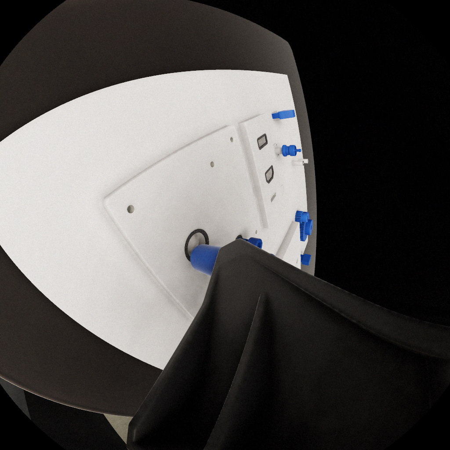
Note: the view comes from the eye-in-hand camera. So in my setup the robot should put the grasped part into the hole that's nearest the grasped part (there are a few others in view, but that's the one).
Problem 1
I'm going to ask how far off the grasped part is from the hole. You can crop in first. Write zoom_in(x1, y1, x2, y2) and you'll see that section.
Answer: zoom_in(140, 190, 240, 290)
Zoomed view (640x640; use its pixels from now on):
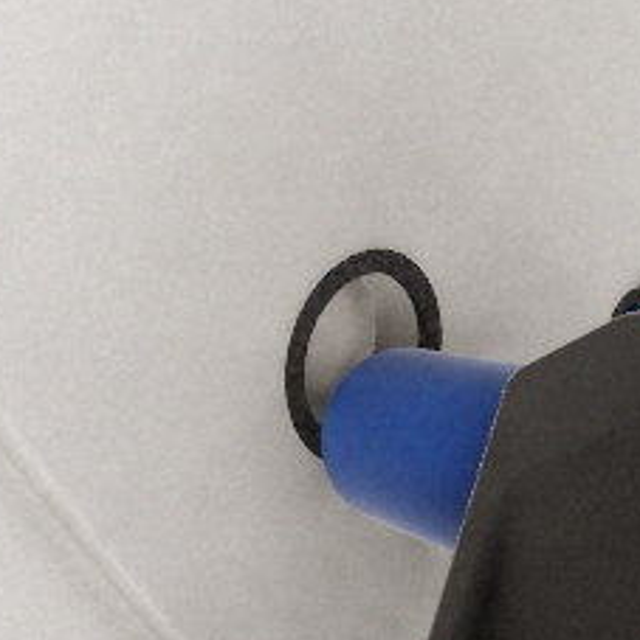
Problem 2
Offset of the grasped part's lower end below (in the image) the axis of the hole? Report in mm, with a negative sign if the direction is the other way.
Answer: +6.0
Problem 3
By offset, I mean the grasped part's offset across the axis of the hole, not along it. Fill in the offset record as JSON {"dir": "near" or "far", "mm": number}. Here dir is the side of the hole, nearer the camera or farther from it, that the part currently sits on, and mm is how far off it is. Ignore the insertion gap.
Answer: {"dir": "near", "mm": 3.7}
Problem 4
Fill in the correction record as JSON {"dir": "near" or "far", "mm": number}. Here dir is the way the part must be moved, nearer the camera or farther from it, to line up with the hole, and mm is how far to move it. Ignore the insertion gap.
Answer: {"dir": "far", "mm": 3.7}
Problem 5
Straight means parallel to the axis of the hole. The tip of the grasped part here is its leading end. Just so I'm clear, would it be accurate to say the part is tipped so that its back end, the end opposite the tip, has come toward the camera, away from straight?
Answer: Yes
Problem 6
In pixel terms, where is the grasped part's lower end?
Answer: (399, 435)
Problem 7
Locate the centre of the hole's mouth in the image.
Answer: (368, 359)
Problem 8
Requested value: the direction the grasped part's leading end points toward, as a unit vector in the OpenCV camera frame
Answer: [-0.58, 0.01, 0.81]
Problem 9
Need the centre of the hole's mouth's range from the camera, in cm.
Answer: 12.0 cm
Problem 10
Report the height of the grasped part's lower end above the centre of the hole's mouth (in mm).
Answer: 9.7
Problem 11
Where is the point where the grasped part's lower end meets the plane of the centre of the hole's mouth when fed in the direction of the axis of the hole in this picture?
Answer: (325, 410)
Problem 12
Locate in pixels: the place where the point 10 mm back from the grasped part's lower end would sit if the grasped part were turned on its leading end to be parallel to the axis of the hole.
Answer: (485, 462)
